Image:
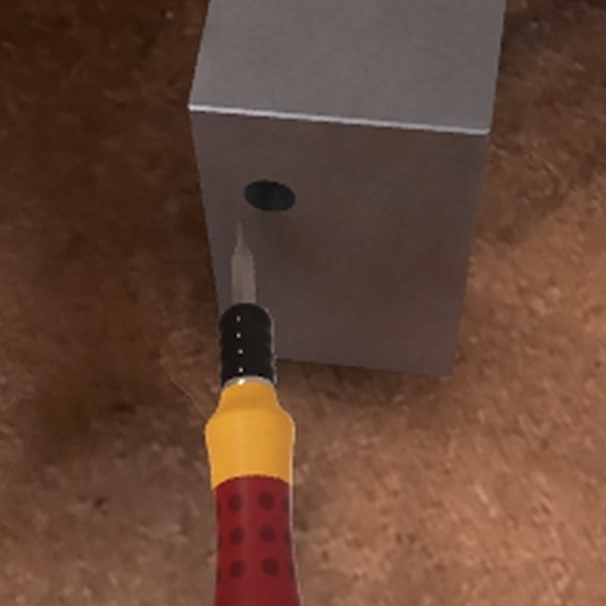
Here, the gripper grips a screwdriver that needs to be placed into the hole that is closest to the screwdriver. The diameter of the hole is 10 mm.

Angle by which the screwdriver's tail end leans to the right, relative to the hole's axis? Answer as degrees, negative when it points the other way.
+11
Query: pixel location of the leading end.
(240, 218)
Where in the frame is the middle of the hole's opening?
(269, 196)
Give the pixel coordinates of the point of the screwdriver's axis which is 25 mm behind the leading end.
(245, 337)
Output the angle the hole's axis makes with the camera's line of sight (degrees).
56°
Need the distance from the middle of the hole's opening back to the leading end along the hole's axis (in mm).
5.6 mm
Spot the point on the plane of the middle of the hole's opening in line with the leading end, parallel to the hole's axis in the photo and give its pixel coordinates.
(245, 193)
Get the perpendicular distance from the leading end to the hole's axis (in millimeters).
4.6 mm
